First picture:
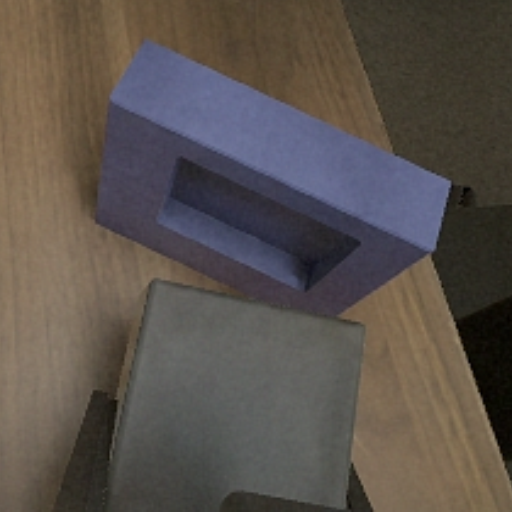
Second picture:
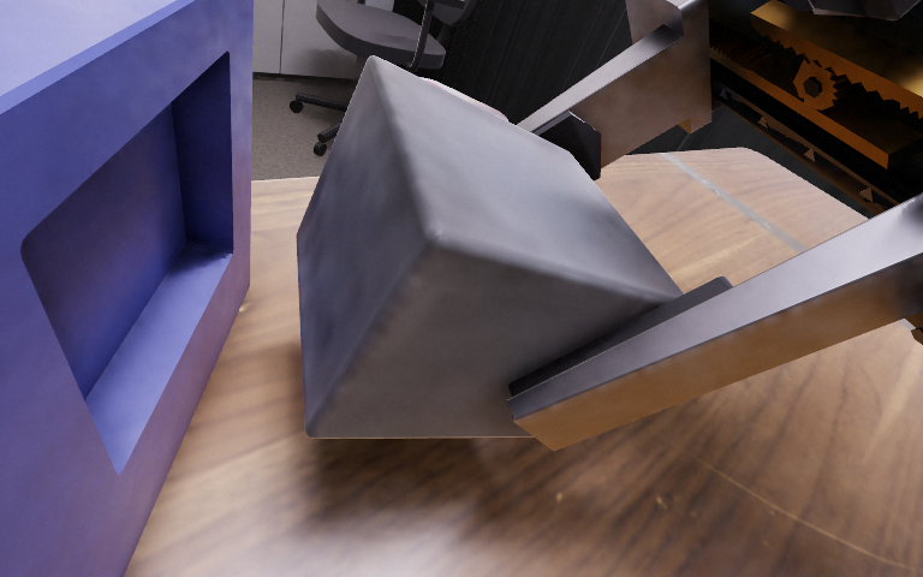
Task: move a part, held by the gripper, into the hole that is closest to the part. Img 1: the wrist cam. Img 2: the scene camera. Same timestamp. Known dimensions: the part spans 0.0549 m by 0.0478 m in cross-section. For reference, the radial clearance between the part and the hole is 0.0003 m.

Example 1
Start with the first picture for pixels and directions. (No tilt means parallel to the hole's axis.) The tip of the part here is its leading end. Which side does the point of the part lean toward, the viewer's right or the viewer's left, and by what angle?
The viewer's left, 12°

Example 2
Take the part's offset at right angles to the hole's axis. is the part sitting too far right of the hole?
yes

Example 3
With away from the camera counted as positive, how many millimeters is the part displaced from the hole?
-6 mm

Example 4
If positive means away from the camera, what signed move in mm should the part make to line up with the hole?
+6 mm

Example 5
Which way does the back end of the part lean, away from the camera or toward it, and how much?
Away from the camera, 14 degrees.

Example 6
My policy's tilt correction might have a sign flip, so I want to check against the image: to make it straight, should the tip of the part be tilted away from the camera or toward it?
The tip should be tilted away from the camera.

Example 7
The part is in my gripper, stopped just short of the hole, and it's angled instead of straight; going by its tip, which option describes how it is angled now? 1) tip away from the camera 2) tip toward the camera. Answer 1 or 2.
2
